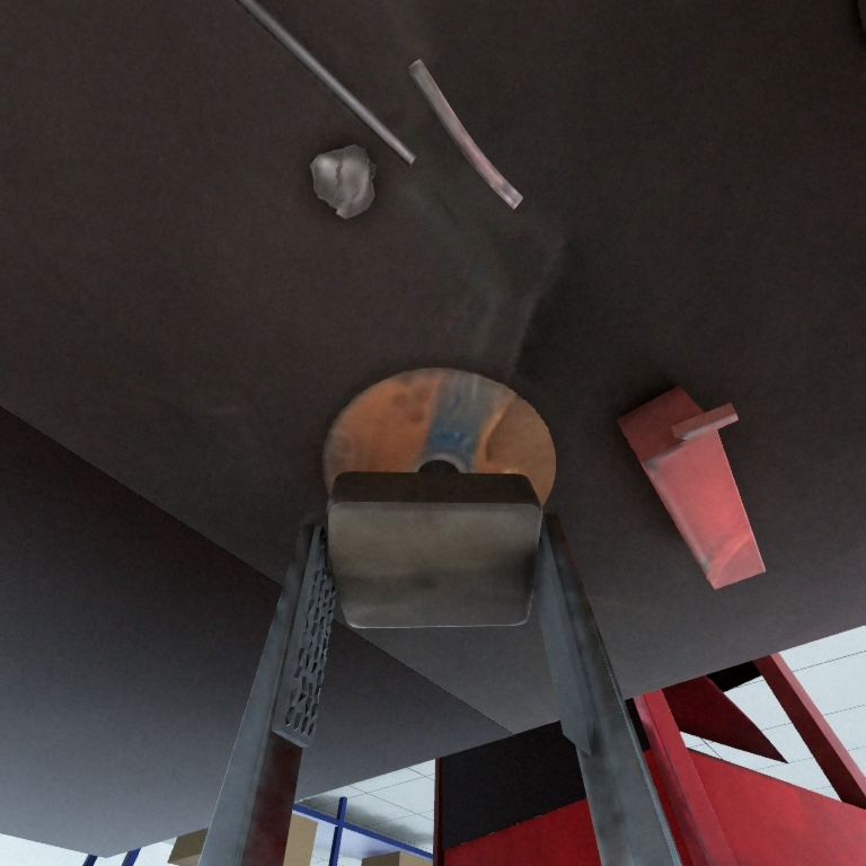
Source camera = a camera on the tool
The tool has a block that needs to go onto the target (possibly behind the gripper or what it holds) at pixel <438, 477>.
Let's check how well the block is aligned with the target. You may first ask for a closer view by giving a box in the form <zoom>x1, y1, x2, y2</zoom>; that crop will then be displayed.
<zoom>170, 210, 650, 690</zoom>
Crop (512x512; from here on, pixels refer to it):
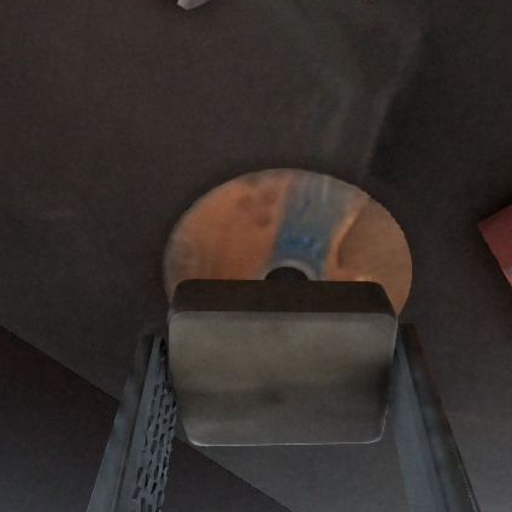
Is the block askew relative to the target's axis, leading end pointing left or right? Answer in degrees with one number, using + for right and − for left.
-2
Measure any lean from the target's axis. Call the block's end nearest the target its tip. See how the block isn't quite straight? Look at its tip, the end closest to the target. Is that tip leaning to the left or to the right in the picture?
Left
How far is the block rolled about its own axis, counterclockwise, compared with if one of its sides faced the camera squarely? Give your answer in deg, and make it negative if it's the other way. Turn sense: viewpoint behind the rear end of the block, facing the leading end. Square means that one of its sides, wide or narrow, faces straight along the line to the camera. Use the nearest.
1
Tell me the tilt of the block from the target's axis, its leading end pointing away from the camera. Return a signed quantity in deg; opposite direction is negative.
-1
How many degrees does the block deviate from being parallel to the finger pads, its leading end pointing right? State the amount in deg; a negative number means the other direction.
0
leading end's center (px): (279, 352)
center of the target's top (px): (286, 285)
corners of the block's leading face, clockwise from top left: (159, 279), (396, 275), (373, 409), (189, 412)
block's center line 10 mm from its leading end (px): (280, 379)
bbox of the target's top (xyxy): [162, 171, 412, 368]
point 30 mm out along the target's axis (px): (285, 346)
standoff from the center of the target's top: 32 mm
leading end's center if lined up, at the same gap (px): (285, 351)
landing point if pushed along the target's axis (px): (281, 286)
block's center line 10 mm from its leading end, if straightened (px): (279, 379)
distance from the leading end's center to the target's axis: 2 mm
